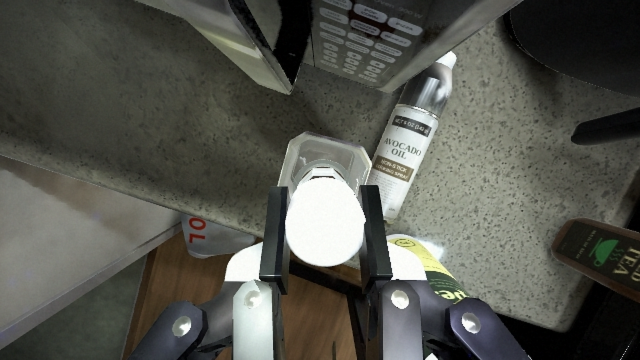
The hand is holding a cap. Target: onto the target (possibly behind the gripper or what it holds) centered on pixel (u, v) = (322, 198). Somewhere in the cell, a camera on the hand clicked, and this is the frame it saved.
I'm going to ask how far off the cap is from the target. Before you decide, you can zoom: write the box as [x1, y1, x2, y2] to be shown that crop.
[250, 150, 380, 280]
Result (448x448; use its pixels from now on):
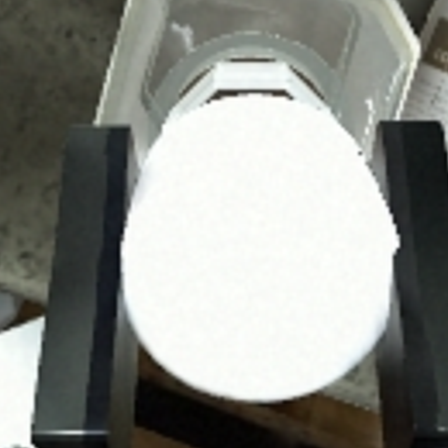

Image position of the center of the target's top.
(251, 167)

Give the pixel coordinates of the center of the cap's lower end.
(254, 213)

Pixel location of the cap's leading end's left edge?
(130, 214)

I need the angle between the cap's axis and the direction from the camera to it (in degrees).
20

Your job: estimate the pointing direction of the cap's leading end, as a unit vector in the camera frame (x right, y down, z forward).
[-0.01, -0.22, 0.98]

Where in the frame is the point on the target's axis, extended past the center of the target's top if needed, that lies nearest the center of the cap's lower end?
(251, 183)

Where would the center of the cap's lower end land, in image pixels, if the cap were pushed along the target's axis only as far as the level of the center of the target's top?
(253, 196)

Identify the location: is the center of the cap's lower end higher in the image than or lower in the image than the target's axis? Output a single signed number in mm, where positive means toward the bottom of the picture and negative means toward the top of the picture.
4.0

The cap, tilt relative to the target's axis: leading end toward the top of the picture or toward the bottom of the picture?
Up

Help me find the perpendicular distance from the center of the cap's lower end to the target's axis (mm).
4.1
